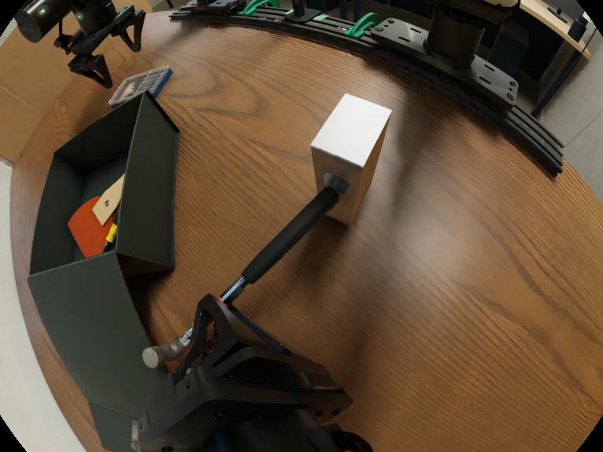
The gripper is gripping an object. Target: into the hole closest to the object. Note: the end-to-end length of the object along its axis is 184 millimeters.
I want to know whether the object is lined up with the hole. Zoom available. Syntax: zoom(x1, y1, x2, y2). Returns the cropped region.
zoom(250, 140, 400, 290)
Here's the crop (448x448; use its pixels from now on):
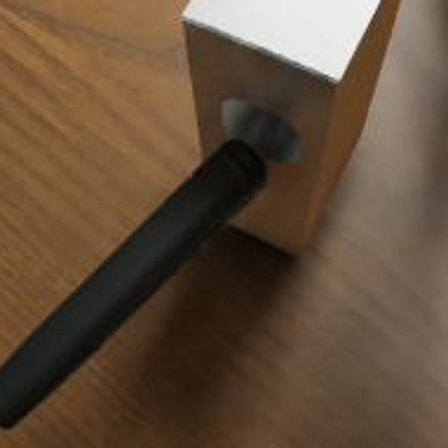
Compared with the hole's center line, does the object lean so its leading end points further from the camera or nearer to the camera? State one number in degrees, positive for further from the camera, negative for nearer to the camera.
-14
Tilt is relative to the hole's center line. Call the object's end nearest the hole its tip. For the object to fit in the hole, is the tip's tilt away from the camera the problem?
No
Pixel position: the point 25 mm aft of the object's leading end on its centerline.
[174, 235]
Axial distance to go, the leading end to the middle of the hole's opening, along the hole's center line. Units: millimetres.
2.1 mm
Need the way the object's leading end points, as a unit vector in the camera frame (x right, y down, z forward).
[0.71, -0.70, -0.05]
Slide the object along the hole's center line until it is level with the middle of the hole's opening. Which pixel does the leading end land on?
[260, 145]
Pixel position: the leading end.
[256, 153]
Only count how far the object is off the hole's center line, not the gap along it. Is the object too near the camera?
No
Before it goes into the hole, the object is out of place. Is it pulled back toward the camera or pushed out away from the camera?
Pushed out
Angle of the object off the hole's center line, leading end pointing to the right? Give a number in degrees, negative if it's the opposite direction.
16
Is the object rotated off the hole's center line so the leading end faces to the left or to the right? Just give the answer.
Right
